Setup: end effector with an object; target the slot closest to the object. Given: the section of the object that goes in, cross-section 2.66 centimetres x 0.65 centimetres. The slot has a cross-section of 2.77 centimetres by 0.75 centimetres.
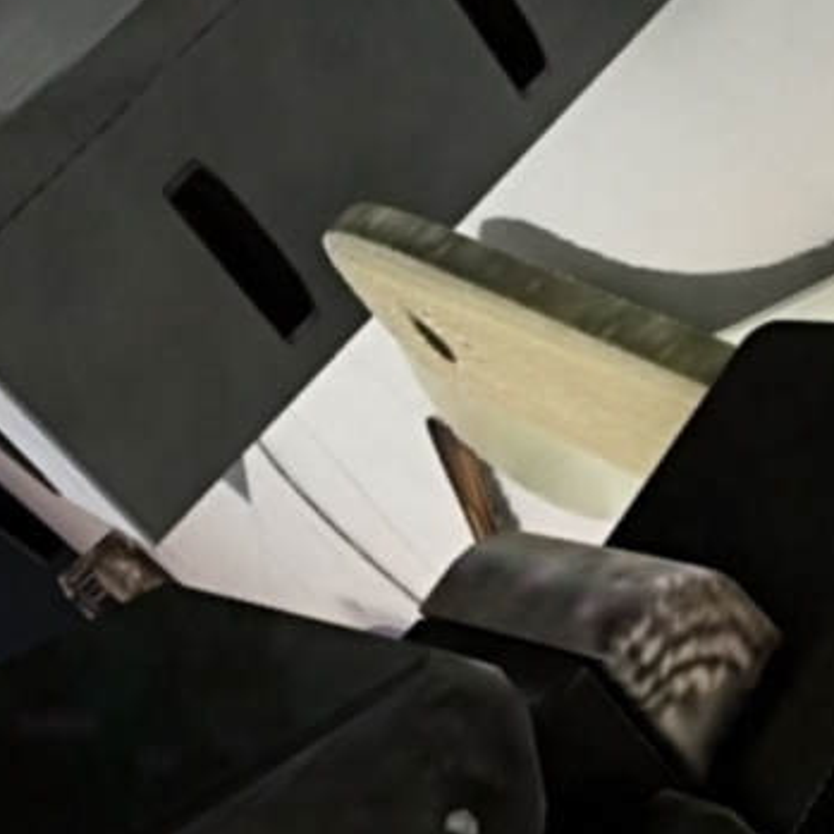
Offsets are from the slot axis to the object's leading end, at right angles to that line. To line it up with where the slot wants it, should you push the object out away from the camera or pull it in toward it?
Pull in
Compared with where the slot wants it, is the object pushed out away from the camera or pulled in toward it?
Pushed out
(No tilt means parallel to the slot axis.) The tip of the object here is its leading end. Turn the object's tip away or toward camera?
toward
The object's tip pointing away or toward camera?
away
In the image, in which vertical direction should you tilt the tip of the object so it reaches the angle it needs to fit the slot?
Down
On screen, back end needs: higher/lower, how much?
Higher, 5°
